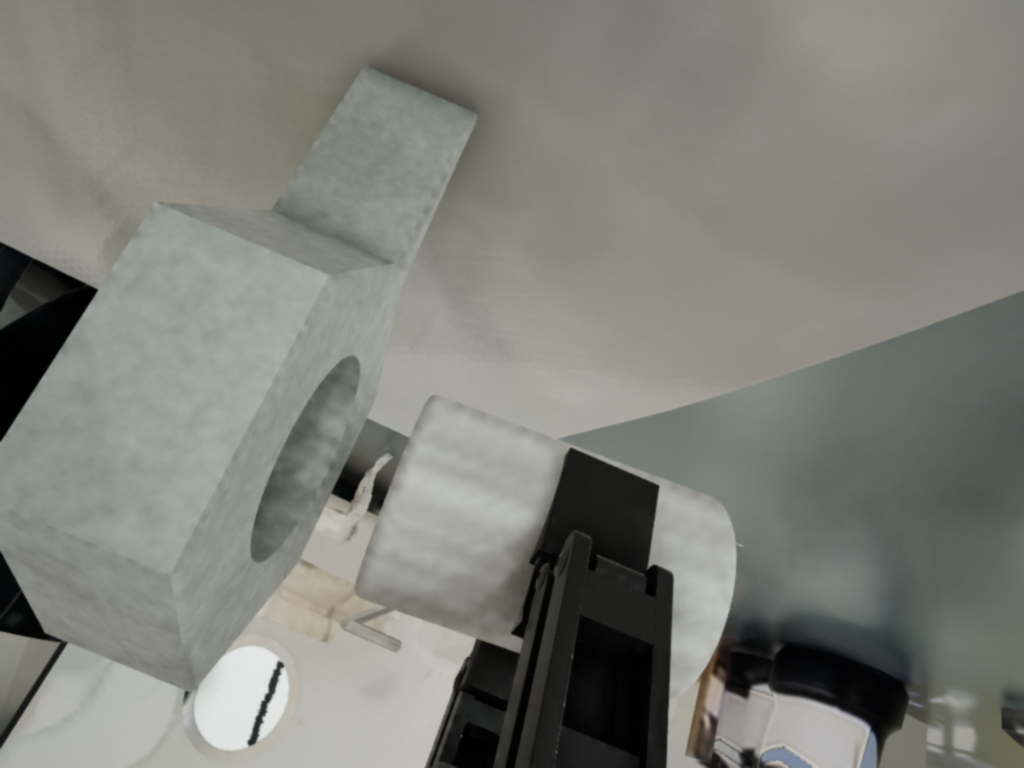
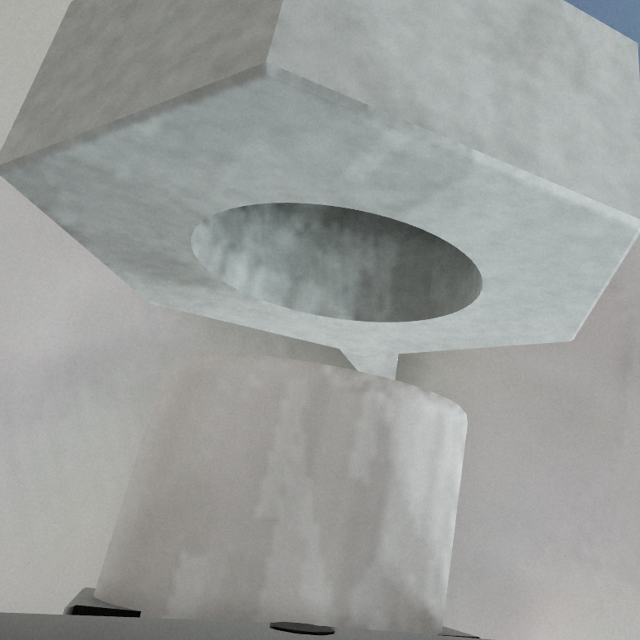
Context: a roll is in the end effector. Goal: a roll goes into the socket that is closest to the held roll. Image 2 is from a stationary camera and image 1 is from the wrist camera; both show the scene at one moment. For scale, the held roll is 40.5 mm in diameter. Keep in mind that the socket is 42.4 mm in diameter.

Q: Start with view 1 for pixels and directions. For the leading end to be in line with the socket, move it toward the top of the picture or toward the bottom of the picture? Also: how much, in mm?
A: 0.1 mm down
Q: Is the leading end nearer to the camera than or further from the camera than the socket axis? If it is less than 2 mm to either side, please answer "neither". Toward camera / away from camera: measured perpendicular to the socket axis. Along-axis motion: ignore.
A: neither
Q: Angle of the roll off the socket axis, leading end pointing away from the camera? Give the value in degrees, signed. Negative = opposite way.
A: -3
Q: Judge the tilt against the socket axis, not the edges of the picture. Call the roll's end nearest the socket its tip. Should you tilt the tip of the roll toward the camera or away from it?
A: away
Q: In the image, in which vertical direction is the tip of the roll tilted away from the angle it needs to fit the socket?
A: Down
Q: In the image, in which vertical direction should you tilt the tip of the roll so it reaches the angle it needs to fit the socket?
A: Up
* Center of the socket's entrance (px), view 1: (310, 456)
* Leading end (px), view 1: (392, 490)
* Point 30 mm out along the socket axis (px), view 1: (454, 516)
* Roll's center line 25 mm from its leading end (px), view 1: (513, 533)
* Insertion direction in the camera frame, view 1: [-0.92, -0.39, -0.01]
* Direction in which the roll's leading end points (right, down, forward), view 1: [-0.93, -0.35, -0.07]
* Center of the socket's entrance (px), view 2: (339, 274)
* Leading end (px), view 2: (322, 389)
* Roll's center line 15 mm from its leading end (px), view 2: (297, 506)
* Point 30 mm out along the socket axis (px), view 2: (301, 488)
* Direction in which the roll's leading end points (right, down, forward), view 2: [0.14, -0.91, 0.38]
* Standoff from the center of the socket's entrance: 17.1 mm
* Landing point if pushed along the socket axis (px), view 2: (342, 274)
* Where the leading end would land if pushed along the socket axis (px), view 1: (310, 456)
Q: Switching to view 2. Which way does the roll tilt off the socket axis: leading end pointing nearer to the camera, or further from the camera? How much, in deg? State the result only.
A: 3 degrees nearer
